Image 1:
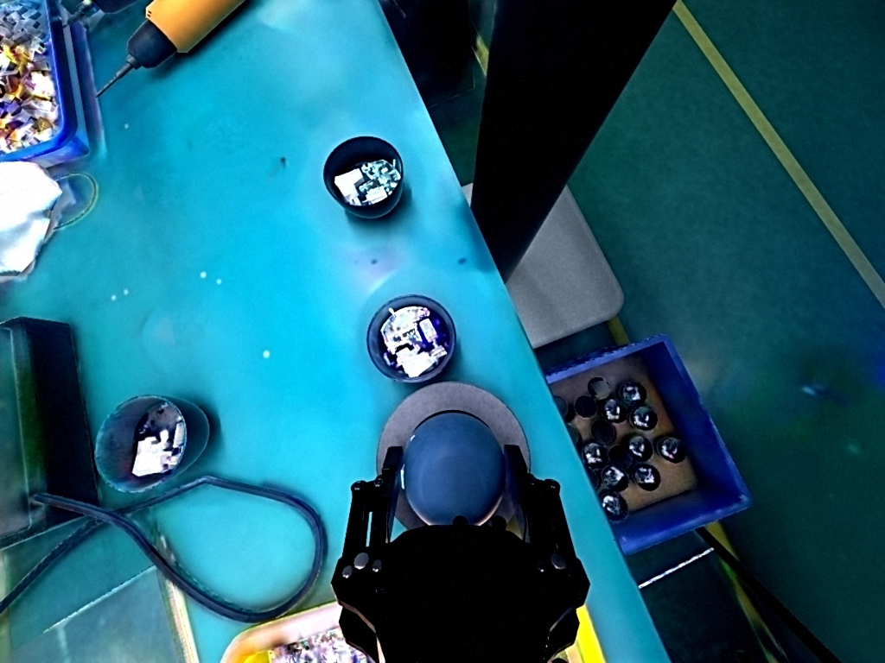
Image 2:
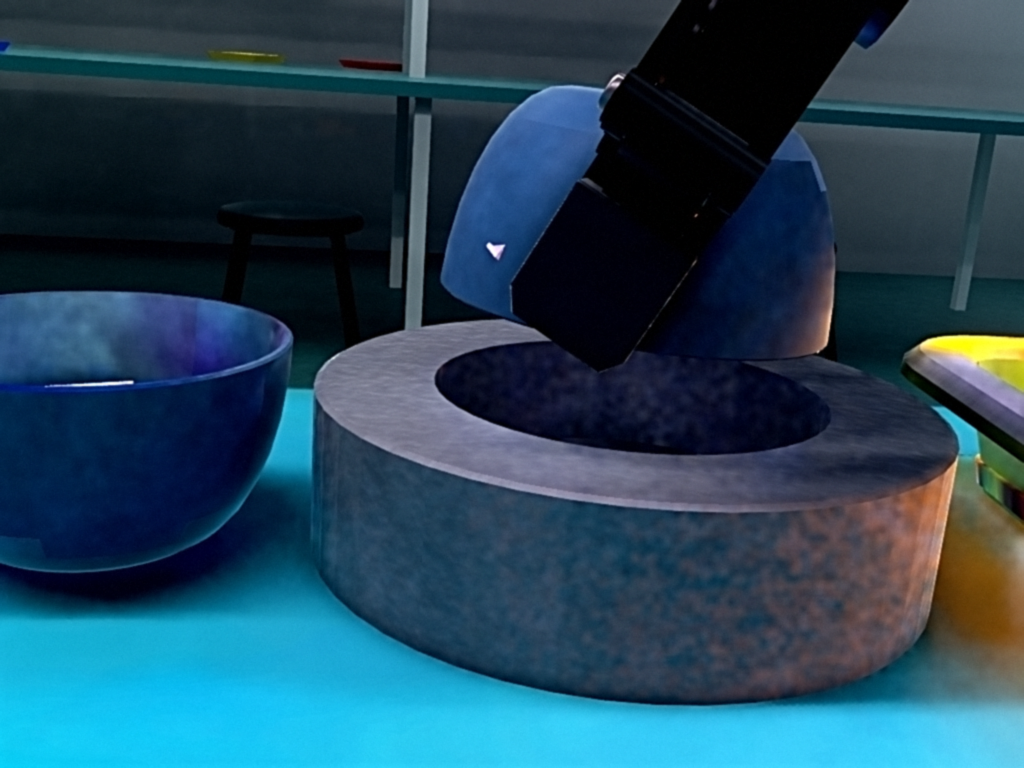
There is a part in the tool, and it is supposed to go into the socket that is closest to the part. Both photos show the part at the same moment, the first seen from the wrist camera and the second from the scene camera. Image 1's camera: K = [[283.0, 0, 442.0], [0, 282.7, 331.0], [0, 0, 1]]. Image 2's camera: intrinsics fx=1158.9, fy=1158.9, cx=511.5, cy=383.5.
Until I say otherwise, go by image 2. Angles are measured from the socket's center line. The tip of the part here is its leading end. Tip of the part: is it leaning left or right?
Left.

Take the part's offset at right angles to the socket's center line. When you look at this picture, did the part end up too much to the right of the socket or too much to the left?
left

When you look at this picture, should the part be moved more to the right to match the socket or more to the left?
right
